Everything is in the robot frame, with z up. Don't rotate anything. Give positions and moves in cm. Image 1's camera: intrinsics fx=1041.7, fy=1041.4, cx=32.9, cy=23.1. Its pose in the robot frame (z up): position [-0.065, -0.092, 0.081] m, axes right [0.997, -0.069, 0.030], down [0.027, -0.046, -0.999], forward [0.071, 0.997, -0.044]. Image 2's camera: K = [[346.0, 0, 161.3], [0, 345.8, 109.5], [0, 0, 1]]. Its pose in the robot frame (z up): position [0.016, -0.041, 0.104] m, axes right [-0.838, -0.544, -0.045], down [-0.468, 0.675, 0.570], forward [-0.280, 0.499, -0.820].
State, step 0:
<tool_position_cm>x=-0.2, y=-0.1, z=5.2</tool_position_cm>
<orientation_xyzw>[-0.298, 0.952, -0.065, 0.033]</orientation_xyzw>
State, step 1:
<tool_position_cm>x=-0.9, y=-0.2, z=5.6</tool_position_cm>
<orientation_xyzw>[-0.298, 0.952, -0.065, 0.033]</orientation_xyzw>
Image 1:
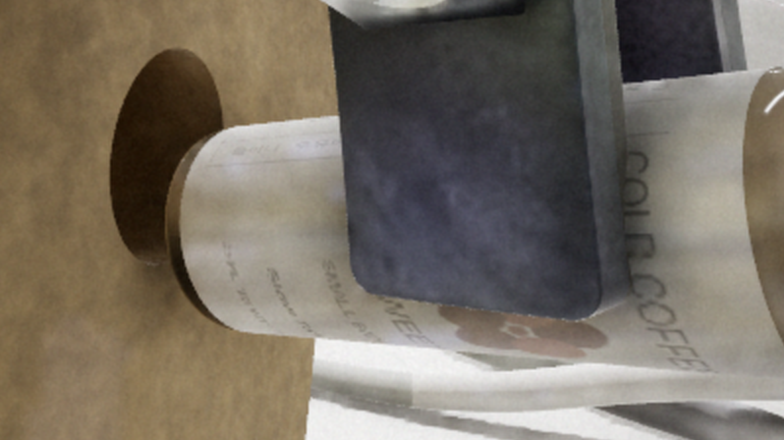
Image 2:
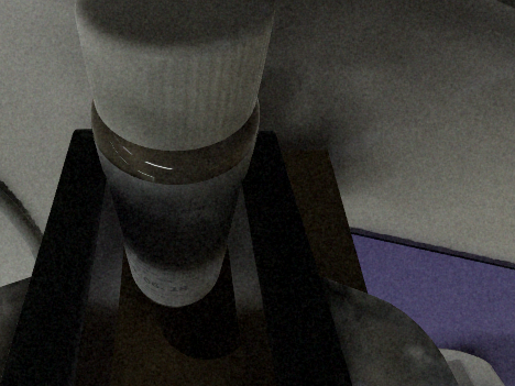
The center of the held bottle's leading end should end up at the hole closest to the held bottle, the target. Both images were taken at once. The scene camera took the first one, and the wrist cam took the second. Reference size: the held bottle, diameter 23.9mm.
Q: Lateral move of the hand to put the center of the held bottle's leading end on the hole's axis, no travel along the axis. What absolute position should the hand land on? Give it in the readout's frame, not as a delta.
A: x=-1.4, y=-0.7, z=6.5
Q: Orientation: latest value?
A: [-0.298, 0.952, -0.065, 0.033]
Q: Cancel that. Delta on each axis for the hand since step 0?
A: x=-0.7, y=-0.1, z=0.4
